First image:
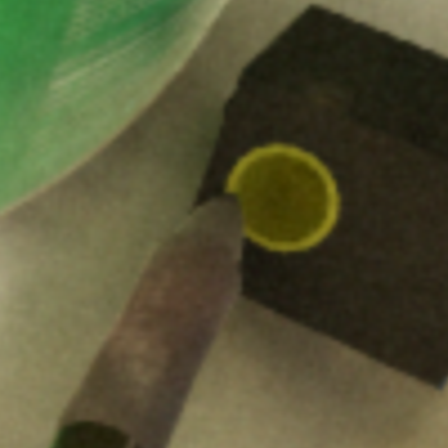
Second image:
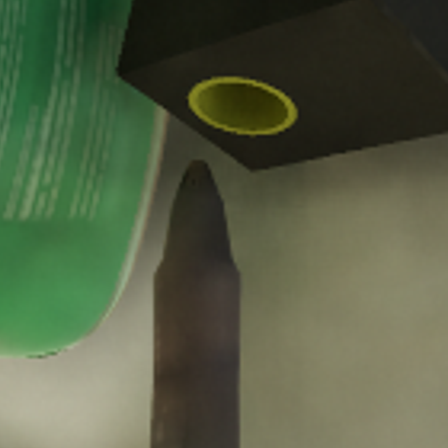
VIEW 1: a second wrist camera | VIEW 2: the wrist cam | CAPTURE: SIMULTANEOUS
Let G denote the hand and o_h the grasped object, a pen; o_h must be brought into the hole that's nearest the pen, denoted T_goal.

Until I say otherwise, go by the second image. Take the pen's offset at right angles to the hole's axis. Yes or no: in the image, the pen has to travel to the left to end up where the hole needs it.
No

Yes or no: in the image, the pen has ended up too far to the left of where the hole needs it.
Yes

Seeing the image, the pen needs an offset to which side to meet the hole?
The right

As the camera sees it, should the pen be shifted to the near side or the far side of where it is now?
the near side

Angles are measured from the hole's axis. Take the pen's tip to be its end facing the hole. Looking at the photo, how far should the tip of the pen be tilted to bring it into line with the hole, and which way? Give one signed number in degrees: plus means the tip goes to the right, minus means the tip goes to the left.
9°

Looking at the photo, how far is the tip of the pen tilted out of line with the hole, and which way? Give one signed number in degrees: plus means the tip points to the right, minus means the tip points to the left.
-9°
